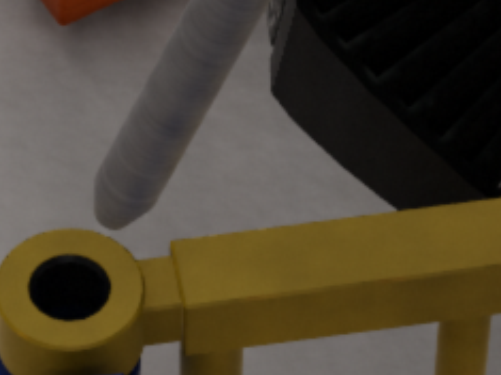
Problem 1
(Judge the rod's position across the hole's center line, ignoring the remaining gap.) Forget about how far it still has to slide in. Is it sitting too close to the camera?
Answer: Yes
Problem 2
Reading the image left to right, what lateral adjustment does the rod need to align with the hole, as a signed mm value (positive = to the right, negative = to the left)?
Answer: -3.9 mm
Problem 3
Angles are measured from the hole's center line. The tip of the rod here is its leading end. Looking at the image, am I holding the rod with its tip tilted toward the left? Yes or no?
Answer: Yes
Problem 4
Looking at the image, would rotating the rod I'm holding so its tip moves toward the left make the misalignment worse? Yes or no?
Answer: Yes
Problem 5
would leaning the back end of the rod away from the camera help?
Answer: yes
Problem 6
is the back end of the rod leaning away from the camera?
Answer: no
